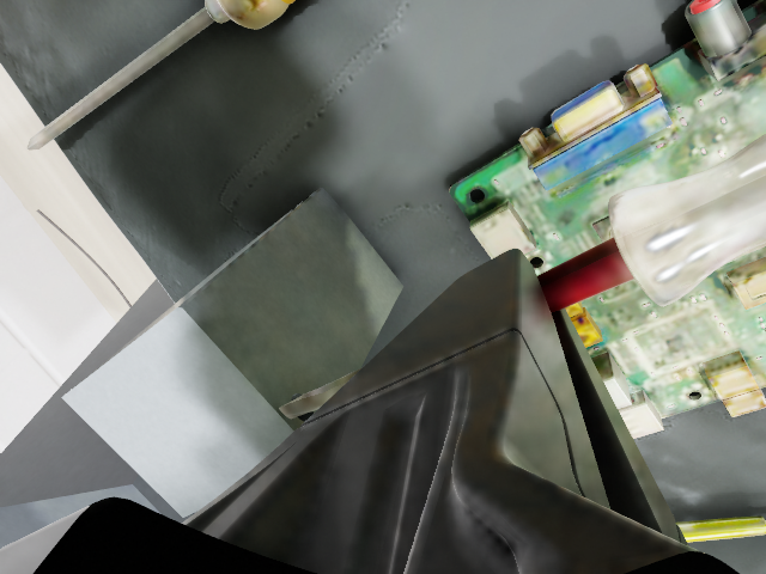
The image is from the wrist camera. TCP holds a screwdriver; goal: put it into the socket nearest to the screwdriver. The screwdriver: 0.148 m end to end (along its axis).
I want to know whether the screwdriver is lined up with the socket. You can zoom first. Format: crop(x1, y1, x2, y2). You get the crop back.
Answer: crop(230, 340, 370, 480)
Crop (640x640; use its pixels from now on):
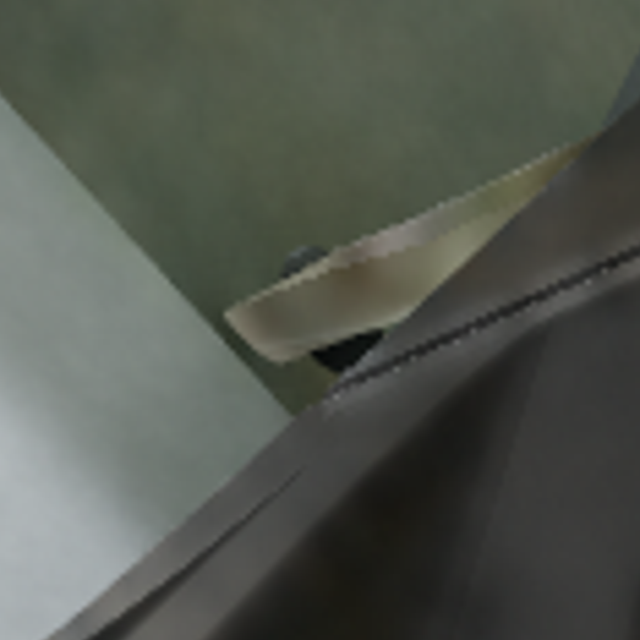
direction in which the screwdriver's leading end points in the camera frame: [-0.75, 0.41, 0.52]
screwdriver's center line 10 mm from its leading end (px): (423, 262)
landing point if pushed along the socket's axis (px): (240, 344)
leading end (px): (251, 338)
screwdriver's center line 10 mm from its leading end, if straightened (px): (422, 245)
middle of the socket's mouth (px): (332, 311)

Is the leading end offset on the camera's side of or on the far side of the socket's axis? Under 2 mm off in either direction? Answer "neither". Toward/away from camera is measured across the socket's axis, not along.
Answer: camera's side

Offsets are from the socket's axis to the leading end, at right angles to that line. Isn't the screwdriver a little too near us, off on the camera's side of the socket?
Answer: Yes
